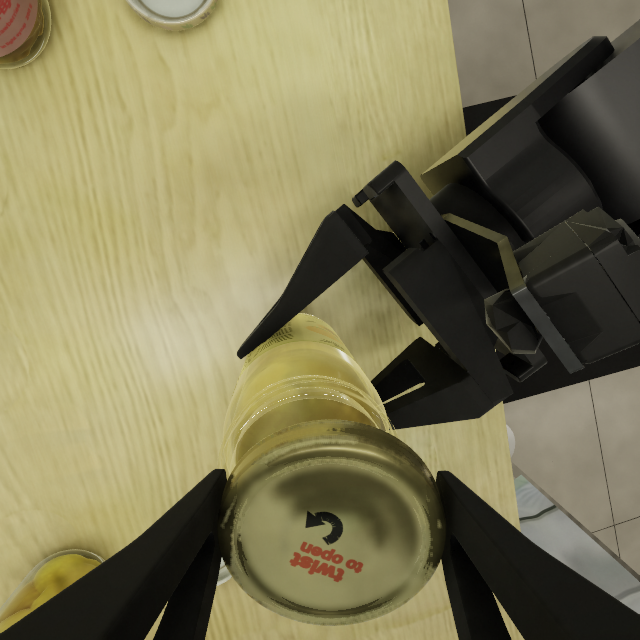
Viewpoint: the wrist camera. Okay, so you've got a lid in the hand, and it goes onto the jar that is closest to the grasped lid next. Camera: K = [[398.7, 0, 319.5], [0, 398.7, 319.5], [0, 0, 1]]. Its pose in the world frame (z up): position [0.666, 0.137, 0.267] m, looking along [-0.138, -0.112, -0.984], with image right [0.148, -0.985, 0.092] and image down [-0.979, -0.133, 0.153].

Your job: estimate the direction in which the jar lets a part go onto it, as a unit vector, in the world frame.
[0.00, 0.00, -1.00]

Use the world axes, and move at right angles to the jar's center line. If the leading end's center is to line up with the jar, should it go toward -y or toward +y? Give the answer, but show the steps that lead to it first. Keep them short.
Move to the right ≈ -3.1 mm, along [0.29, -0.96, 0.00]
Move away from the viewer ≈ -6.8 mm, along [-0.96, -0.29, 0.00]
y: -3.1 × -0.96 + -6.8 × -0.29 = 4.9 mm
Final answer: +y

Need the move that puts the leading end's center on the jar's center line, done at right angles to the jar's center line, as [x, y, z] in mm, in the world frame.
[5.6, 5.0, 0.0]

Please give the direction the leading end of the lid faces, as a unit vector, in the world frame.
[0.13, -0.08, -0.99]

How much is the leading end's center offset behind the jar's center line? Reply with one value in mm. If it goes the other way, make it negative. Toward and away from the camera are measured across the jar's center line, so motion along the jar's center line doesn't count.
+6.8

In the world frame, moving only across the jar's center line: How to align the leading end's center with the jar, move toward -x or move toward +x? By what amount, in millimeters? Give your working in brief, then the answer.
Move to the right ≈ -3.1 mm, along [0.29, -0.96, 0.00]
Move away from the viewer ≈ -6.8 mm, along [-0.96, -0.29, 0.00]
x: -3.1 × 0.29 + -6.8 × -0.96 = 5.6 mm
Final answer: 5.6 mm +x

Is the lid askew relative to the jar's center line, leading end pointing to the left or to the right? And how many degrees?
7 deg right

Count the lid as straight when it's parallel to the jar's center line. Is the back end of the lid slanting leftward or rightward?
It slants leftward.
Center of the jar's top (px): x=312, y=479
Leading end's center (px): x=330, y=515
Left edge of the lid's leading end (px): x=223, y=527
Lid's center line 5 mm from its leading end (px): x=331, y=531
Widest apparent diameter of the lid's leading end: 219 px
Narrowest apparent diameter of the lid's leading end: 182 px
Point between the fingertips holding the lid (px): x=330, y=487
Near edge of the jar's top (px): x=298, y=390
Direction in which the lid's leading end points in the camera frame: [0.01, -0.26, 0.96]
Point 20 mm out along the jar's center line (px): x=319, y=528
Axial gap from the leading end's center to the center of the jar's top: 7.0 mm
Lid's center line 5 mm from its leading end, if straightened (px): x=333, y=528
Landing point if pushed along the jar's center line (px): x=327, y=499
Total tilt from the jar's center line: 9 deg
